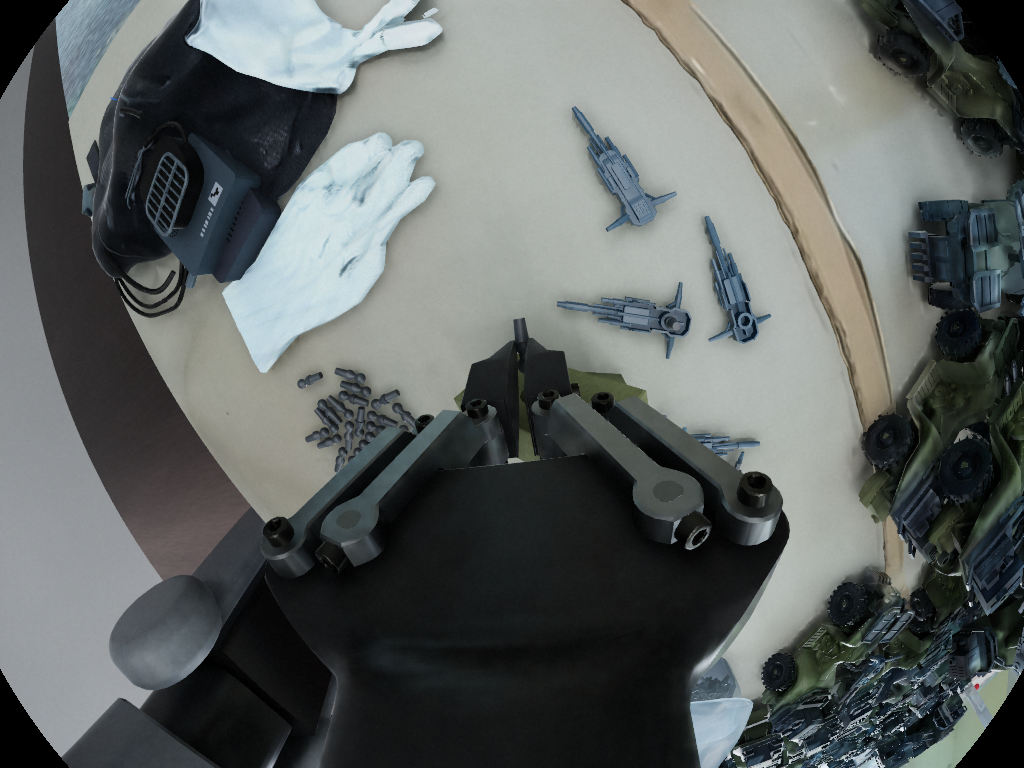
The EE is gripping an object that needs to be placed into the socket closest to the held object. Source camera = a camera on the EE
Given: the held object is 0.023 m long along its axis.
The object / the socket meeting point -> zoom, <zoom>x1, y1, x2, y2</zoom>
<zoom>460, 260, 620, 420</zoom>
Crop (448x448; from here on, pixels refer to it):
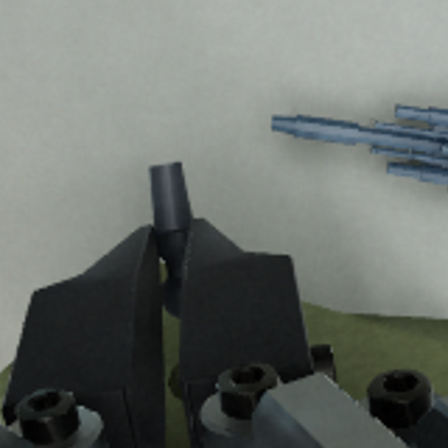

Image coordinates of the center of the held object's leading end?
(188, 319)

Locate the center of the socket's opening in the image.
(211, 372)

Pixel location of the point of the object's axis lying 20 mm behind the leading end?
(167, 184)

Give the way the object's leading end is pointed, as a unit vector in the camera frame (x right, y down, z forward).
[0.15, 0.96, 0.22]

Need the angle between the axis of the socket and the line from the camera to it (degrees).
53 degrees

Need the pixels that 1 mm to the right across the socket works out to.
6.8

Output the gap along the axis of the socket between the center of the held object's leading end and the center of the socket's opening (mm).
7.5 mm

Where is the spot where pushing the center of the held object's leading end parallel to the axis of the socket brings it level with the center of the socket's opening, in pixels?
(202, 357)

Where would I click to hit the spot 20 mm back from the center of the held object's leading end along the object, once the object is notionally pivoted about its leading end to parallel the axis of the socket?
(145, 206)

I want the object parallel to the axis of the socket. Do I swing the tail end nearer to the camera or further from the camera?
Nearer

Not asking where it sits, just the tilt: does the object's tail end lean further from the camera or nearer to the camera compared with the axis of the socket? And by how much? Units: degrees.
Further, 22 degrees

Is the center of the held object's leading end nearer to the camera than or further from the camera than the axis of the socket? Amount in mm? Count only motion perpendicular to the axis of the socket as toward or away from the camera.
Further, 4.1 mm

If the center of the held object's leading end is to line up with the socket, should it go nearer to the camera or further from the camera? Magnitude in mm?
Nearer, 4.1 mm
